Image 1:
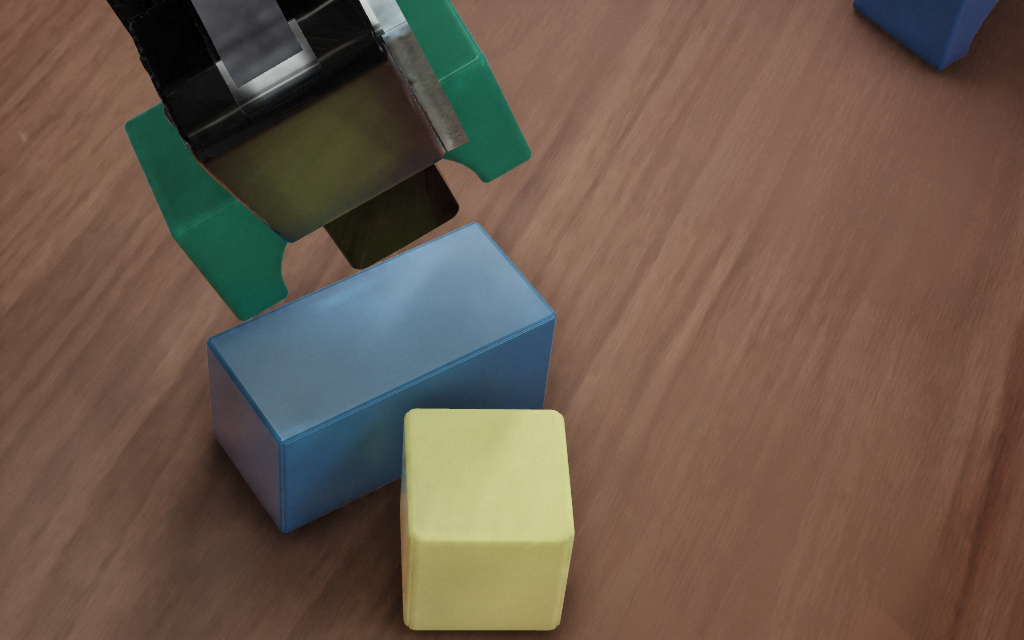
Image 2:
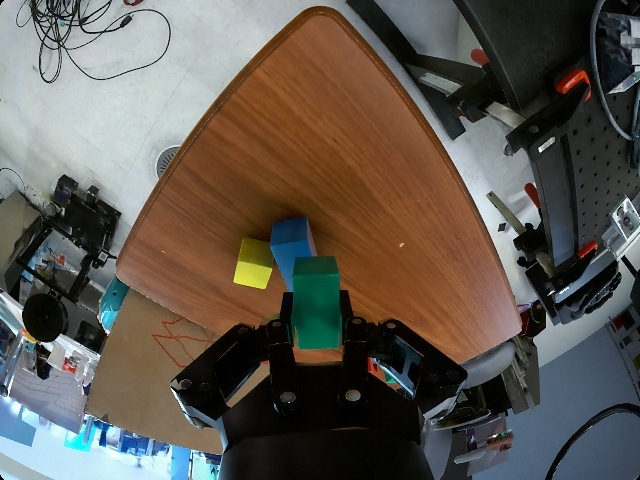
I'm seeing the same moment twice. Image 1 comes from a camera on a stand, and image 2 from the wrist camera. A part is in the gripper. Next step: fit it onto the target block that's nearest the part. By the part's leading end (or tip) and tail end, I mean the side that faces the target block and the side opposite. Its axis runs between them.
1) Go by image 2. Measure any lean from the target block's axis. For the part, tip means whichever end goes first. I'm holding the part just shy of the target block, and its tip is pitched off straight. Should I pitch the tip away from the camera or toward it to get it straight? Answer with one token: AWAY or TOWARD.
TOWARD
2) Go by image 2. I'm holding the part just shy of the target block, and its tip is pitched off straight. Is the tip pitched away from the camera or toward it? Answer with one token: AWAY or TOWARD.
AWAY
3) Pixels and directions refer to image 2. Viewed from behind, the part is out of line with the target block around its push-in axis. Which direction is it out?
Clockwise
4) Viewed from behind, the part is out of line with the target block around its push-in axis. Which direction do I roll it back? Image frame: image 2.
Counterclockwise
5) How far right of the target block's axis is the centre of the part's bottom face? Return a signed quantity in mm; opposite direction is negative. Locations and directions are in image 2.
14
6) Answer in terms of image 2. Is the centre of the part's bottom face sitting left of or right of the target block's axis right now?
Right
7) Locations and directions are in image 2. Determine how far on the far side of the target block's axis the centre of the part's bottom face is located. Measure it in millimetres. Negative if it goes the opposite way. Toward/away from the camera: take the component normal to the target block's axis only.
0
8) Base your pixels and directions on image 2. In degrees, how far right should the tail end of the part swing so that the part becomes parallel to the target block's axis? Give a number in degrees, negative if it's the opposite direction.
1
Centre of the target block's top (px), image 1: [383, 326]
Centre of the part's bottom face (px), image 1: [359, 187]
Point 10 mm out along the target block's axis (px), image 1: [385, 291]
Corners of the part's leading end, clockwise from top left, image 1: [190, 213], [471, 53], [536, 159], [242, 326]
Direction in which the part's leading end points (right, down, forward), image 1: [0.28, 0.49, 0.83]
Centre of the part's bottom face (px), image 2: [316, 293]
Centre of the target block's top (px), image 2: [297, 270]
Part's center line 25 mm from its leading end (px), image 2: [316, 311]
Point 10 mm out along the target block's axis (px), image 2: [297, 279]
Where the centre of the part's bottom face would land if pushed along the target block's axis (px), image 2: [315, 269]
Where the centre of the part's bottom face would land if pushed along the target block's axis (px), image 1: [357, 273]
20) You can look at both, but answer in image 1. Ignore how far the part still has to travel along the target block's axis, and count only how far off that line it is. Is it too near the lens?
No
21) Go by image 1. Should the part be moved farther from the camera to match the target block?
No
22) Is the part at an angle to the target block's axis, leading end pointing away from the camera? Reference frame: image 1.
Yes
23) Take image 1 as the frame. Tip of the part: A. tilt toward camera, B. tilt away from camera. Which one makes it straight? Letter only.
A
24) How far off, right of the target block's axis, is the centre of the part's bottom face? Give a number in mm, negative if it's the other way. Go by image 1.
-5
